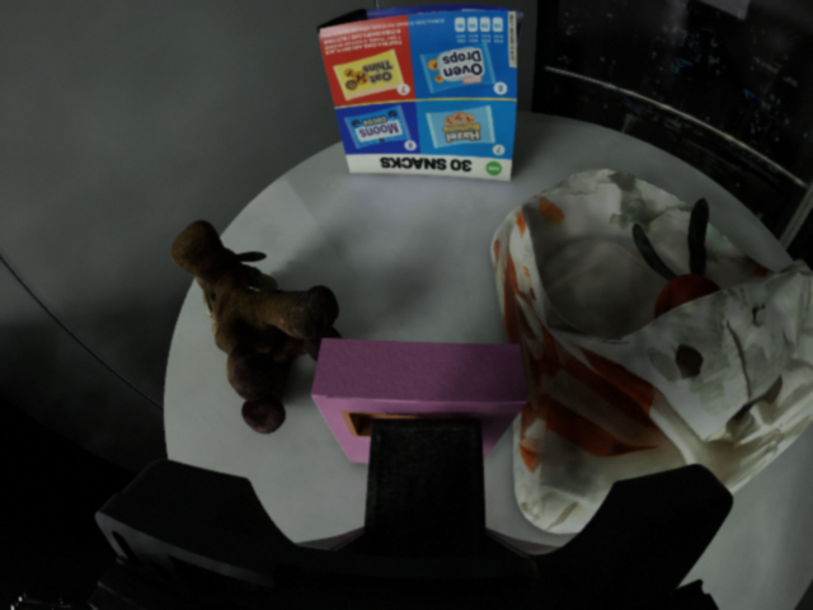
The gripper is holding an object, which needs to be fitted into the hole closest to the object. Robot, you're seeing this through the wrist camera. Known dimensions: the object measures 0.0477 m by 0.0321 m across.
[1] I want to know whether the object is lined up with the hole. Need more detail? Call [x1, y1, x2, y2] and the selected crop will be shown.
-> [240, 320, 530, 610]
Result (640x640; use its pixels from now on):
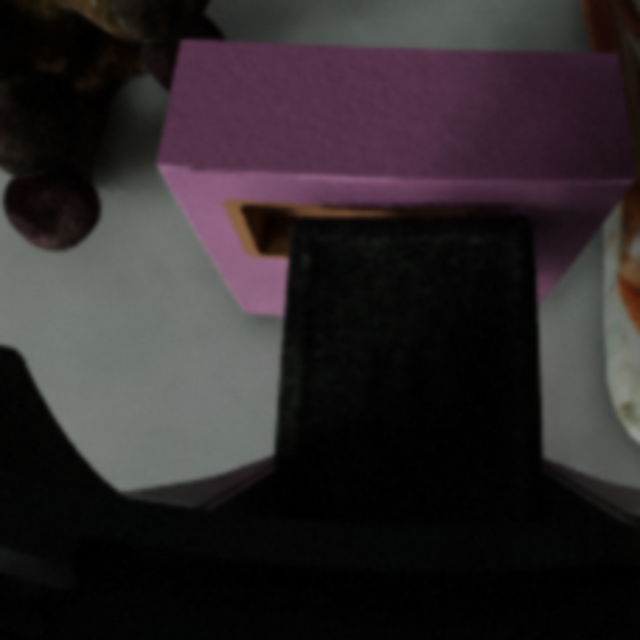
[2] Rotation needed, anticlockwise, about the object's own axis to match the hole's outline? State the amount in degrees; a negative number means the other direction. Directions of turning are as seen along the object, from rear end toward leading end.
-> -5
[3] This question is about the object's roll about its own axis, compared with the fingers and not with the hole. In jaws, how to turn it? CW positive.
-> +2°
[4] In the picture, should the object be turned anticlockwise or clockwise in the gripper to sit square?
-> clockwise
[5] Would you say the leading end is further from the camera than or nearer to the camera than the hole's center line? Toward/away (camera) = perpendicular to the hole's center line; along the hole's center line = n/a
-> nearer
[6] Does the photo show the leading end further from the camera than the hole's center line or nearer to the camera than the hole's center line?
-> nearer
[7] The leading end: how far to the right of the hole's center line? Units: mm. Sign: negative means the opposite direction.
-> +11
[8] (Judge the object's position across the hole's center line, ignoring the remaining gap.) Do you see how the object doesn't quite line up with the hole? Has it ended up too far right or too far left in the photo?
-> It's ended up too far right.
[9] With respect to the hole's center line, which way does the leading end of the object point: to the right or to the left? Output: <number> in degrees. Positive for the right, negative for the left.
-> -1
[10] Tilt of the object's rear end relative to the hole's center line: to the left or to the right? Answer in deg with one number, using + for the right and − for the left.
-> +1
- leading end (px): [413, 238]
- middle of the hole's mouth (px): [361, 238]
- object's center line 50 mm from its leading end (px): [410, 473]
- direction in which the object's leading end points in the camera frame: [0.03, -0.78, 0.62]
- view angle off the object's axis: 72°
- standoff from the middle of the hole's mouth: 3 mm
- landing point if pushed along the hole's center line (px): [414, 224]
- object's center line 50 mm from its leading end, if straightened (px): [407, 473]
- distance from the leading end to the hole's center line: 15 mm
